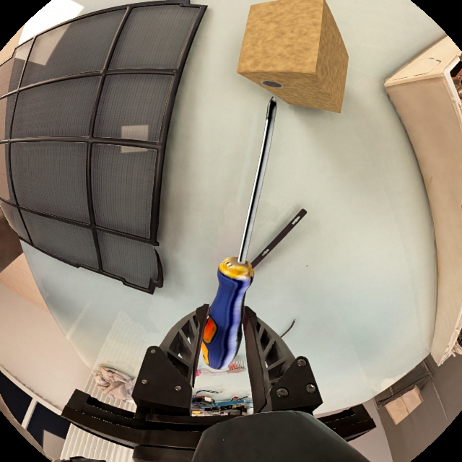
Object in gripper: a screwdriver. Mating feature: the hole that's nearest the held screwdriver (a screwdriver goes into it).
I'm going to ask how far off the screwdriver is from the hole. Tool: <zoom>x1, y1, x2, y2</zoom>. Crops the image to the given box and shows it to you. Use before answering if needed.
<zoom>230, 60, 330, 160</zoom>
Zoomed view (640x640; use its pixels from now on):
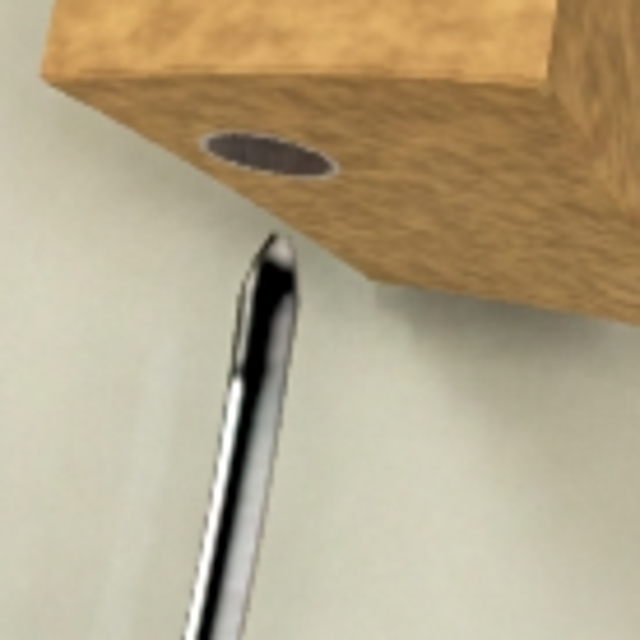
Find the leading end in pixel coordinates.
(280, 235)
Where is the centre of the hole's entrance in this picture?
(269, 155)
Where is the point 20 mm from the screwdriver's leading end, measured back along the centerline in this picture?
(240, 451)
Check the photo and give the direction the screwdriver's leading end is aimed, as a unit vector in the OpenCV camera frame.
[0.17, -0.93, -0.33]
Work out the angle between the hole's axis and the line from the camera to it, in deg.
73.0
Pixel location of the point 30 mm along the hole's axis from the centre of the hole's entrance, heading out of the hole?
(206, 480)
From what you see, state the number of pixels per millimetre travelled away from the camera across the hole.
3.2
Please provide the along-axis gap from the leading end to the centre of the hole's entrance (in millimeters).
7.2
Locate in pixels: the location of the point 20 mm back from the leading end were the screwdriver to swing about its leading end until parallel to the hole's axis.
(237, 453)
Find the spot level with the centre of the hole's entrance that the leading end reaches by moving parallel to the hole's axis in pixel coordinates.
(294, 159)
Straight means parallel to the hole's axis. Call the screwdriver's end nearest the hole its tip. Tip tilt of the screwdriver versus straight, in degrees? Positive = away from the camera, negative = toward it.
+6.6°
